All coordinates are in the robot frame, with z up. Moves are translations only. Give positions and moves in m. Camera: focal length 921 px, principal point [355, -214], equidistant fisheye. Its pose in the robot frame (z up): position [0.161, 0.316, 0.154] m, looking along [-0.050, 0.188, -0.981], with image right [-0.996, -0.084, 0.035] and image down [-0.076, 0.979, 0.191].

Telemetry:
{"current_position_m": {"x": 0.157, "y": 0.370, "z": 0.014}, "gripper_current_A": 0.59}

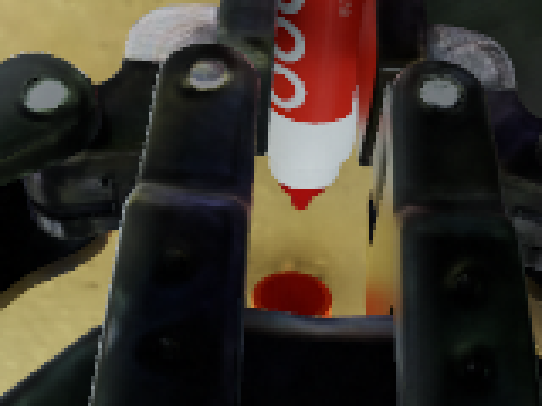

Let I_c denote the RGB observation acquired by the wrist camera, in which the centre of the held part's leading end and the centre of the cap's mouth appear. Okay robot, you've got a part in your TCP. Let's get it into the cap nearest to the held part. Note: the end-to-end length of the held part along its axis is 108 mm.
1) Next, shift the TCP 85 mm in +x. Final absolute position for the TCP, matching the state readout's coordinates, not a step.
{"x": 0.242, "y": 0.370, "z": 0.014}
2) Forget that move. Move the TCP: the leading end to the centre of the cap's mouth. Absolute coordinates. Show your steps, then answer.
Now at {"x": 0.157, "y": 0.370, "z": 0.014}
Move by {"x": 0.000, "y": 0.028, "z": -0.004}
x: 0.157 + 0.000 = 0.157
y: 0.370 + 0.028 = 0.398
z: 0.014 - 0.004 = 0.010
Answer: {"x": 0.157, "y": 0.398, "z": 0.010}
